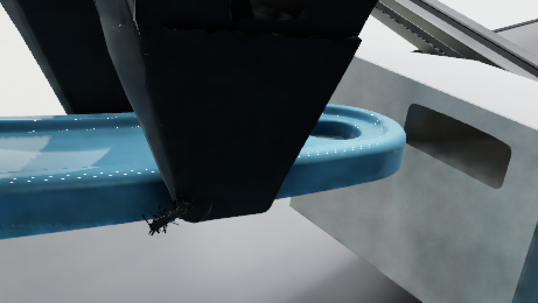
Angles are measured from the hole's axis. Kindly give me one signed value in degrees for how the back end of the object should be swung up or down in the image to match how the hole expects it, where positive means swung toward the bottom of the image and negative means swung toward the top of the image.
-4°
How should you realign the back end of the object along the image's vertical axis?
Tilt it up
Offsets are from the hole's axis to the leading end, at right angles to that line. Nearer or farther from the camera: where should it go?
nearer
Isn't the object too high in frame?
Yes
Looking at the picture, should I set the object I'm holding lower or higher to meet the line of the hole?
lower
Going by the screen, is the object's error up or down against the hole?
The error is up on the screen.
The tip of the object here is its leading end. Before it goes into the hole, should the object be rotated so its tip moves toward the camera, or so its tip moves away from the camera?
It should be rotated so its tip moves away from the camera.
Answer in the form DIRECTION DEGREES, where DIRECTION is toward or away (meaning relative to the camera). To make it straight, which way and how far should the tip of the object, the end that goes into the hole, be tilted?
away 2
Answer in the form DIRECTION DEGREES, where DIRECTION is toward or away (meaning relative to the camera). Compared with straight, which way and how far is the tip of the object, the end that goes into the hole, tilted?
toward 2
